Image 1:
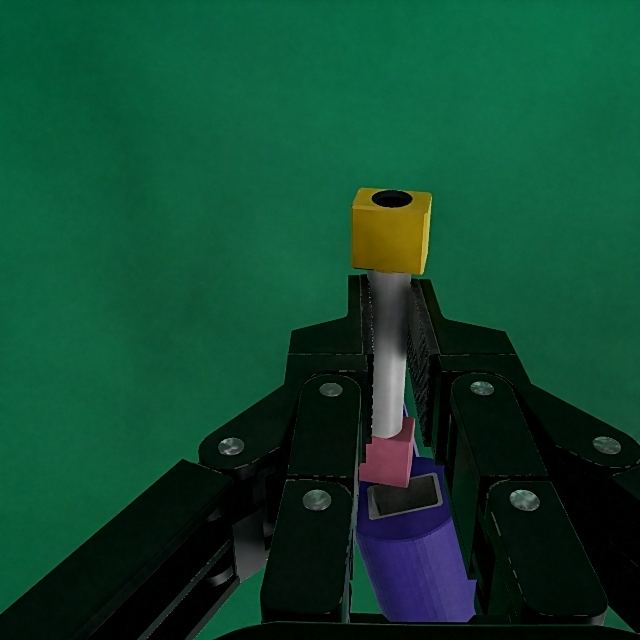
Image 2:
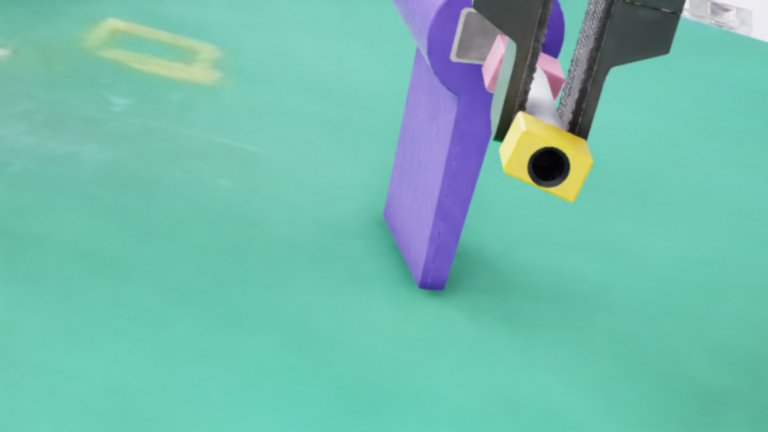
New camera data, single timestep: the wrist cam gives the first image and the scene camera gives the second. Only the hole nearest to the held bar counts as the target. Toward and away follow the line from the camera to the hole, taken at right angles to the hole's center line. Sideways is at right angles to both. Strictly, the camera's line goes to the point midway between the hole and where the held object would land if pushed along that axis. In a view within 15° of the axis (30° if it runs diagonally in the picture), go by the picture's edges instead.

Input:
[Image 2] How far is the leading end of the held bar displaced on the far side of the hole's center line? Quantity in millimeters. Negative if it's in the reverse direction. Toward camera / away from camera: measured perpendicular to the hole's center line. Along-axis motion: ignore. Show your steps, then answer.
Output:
Image 2: leading end at [520, 65], hole at [496, 38]
Image 1: leading end at [381, 471], hole at [403, 495]
Let g be the gap along the axis, d the offset away from image 2's camera, and s the offset to the right in image 2
s ≈ 1.2 mm
In image 2 it looks 8.2 mm out along the axis: 0.5 g + 0.87 d = 8.2
In image 1 it looks 7.9 mm out along the axis: 0.76 g + 0.51 d - 0.4 s = 7.9
Solving: g = 7.7 mm, d = 5.0 mm
Answer: 5.0

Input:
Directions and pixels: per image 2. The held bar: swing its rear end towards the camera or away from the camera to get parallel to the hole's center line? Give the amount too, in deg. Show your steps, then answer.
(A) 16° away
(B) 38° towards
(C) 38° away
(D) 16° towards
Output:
If it were straight, the held bar would be seen about 31° from end-on
It's seen about 15° from end-on
Its rear end leans 31 - 15 = 16° towards the camera, so its leading end points away from the camera
Answer: A

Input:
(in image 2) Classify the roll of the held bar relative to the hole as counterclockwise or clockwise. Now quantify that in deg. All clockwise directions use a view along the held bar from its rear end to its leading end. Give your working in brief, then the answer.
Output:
Across its leading end, its midline runs from [489, 51] to [551, 79]
Matched to the hole, that would run from [487, 58] to [553, 71]
So it's rolled about 14° clockwise
Answer: Clockwise, 14°

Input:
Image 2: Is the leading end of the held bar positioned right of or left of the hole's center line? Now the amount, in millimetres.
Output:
Right, 1.2 mm

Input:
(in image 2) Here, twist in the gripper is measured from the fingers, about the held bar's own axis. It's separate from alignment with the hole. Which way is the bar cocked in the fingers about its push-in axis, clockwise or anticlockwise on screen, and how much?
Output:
clockwise, 12°

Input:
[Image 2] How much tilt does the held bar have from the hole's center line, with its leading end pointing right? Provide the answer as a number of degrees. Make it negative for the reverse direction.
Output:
5

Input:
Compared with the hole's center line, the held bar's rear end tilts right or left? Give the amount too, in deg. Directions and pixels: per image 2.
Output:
Left, 5°
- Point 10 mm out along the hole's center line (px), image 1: [395, 468]
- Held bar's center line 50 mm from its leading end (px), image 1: [387, 326]
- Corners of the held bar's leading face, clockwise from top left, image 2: [498, 32], [560, 60], [541, 97], [480, 70]
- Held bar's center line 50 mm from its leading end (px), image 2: [536, 122]
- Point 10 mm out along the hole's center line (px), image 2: [508, 56]
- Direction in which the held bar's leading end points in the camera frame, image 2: [-0.02, -0.30, 0.95]
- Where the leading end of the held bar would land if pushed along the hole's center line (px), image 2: [511, 51]
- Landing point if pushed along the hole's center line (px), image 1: [387, 492]

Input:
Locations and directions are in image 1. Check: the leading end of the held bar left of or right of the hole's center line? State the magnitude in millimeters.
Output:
Left, 4.0 mm
